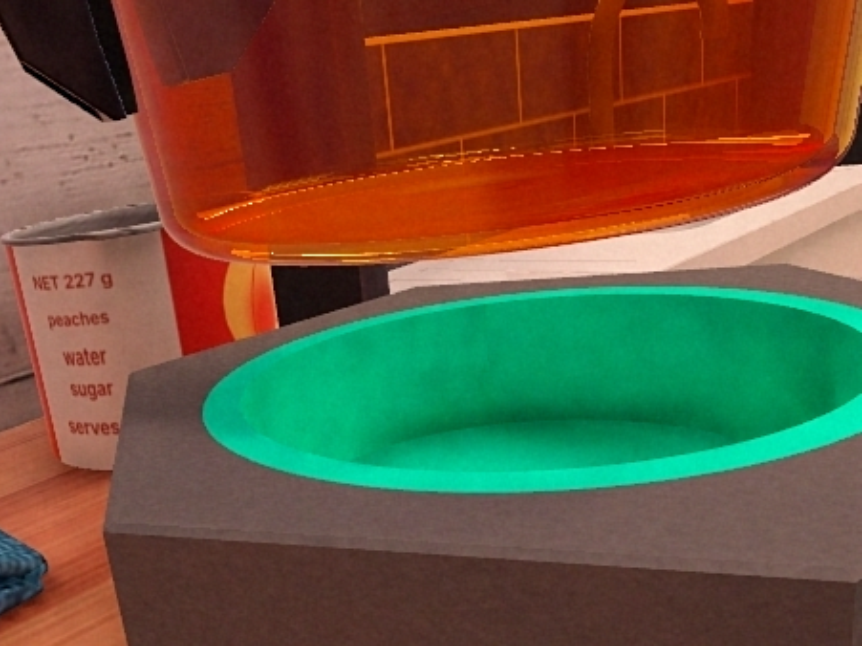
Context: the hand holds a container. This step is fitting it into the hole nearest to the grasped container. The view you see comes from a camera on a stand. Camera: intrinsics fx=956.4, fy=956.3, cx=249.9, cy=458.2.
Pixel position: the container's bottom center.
(479,204)
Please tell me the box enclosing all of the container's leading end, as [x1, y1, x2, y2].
[178, 156, 833, 272]
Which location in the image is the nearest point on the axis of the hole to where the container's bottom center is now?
(522,189)
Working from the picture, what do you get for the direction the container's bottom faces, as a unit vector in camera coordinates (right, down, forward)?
[0.14, 0.93, 0.35]
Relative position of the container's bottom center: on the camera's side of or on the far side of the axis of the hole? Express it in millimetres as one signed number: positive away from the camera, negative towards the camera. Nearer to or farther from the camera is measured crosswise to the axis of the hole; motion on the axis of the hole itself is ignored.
-10.9
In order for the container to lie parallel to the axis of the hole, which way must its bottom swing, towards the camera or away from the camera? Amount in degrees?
Towards, 0.7 deg
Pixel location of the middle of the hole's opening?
(531,361)
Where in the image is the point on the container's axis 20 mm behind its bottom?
(469,31)
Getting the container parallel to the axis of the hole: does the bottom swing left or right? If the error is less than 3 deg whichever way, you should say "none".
none
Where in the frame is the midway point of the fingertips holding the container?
(150,104)
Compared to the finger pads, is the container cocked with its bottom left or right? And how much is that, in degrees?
Left, 6.2 deg
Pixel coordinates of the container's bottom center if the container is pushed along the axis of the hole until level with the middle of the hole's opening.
(491,387)
